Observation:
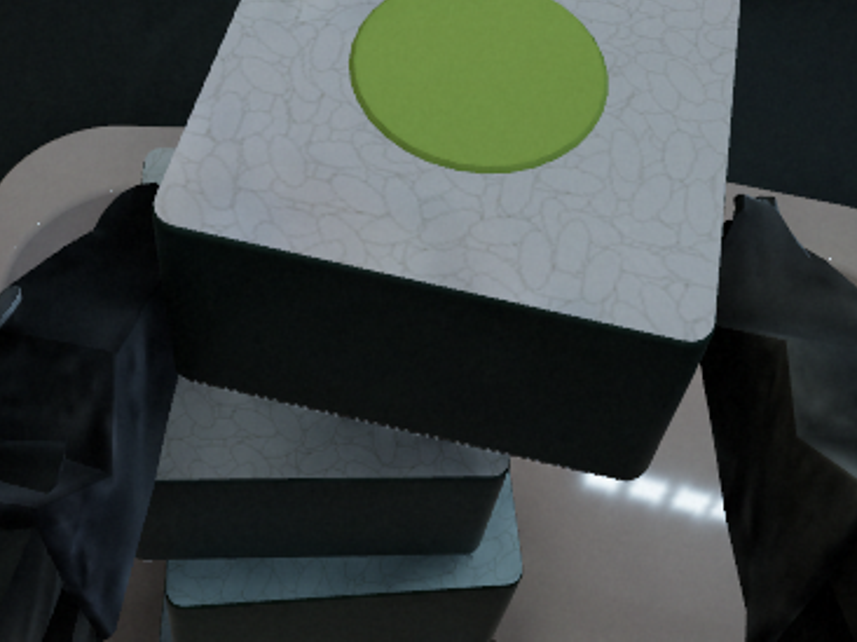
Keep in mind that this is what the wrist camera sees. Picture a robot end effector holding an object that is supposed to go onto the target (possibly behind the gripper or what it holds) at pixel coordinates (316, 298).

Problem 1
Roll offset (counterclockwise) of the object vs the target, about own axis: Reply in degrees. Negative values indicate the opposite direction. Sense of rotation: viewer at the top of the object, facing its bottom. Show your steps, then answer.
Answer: Across its bottom, its midline runs from (239, 186) to (667, 282)
Matched to the target, that would run from (229, 233) to (665, 234)
So it's rolled about 15° clockwise
Final answer: -15
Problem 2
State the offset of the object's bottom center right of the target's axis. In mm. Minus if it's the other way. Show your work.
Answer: Bottom at (451, 233), target at (316, 298)
Gap along the axis ≈ 23.5 mm
Pushed straight on, it lands at (422, 363)
Its miss has a component of 115.0 px right
Scale that way ≈ 10.17 px/mm
Offset = 115.0 / 10.17 = 11.3 mm
Final answer: 11.3
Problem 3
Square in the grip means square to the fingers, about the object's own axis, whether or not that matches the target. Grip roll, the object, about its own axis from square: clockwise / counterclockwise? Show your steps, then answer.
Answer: Across its bottom, its midline runs from (239, 186) to (667, 282)
Square in the fingers, that would run from (230, 220) to (667, 246)
So it's rolled about 11° clockwise
Final answer: clockwise
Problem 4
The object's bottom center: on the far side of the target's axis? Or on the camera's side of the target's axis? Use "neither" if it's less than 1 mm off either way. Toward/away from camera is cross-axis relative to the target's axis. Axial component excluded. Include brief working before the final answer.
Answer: Bottom at (451, 233), target at (316, 298)
Gap along the axis ≈ 23.5 mm
Pushed straight on, it lands at (422, 363)
Its miss has a component of 50.1 px towards the camera
Scale that way ≈ 9.1 px/mm
Offset = 50.1 / 9.1 = 5.5 mm
Final answer: camera's side
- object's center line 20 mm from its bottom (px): (477, 78)
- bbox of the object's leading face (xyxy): [165, 30, 685, 491]
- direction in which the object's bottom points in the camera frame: [-0.09, 0.65, 0.76]
